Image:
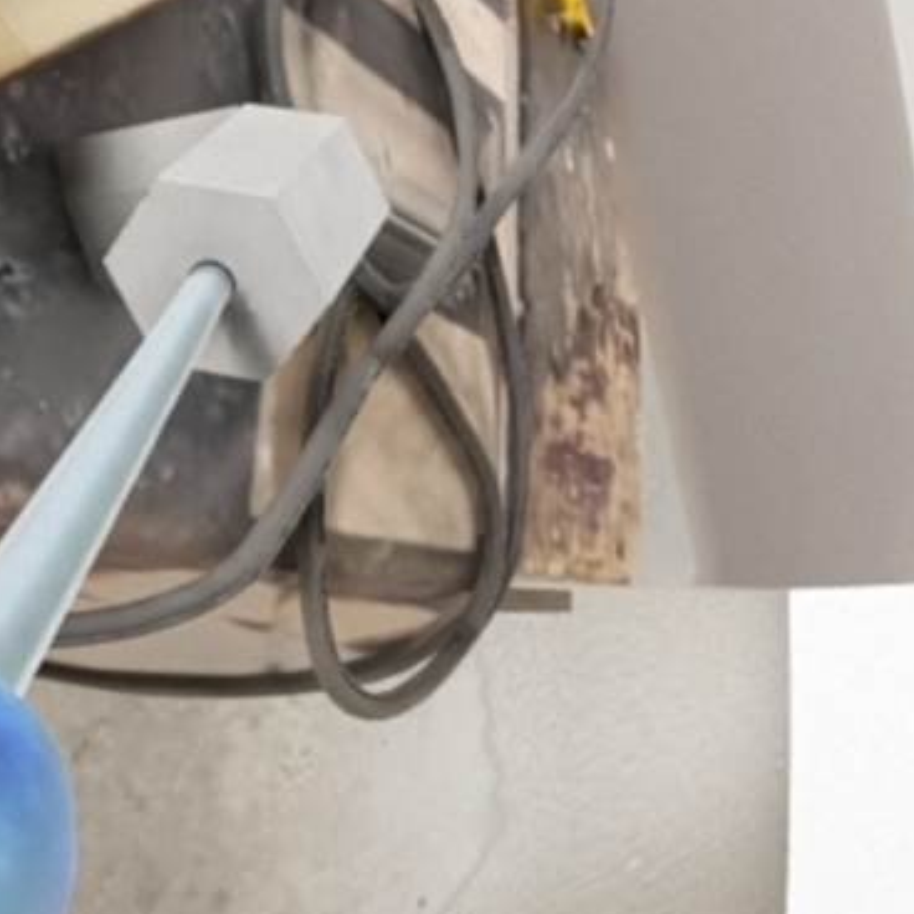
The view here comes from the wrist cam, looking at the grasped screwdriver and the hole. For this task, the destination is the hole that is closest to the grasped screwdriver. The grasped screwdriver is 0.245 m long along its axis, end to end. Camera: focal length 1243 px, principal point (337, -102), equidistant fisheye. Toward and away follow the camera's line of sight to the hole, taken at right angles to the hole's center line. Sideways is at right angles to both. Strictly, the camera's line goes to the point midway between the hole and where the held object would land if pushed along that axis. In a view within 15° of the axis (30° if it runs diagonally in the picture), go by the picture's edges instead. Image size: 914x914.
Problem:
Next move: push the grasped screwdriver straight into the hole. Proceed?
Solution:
Not yet. Swing the grasped screwdriver's rear end 4 deg left and 16 deg farther from the camera, pivoting on its leading end. Shift the grasped screwdriver 2.0 mm farther from the camera. Then push it straight in.
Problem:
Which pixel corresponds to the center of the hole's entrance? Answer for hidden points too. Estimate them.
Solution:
(212, 283)
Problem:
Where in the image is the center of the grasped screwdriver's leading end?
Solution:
(211, 282)
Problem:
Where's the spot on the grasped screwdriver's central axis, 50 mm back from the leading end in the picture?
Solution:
(160, 378)
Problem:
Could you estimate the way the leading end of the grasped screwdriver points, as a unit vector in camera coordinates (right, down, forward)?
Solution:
[0.03, 0.06, 1.00]
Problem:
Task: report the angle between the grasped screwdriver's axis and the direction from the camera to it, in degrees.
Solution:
16 deg
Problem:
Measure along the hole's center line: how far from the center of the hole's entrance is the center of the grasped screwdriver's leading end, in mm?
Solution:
3.3 mm
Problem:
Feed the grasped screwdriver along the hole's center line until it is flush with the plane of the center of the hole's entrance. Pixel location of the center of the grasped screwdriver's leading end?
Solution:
(218, 274)
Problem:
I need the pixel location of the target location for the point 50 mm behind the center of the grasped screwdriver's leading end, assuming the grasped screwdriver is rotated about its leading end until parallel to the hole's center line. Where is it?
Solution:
(77, 429)
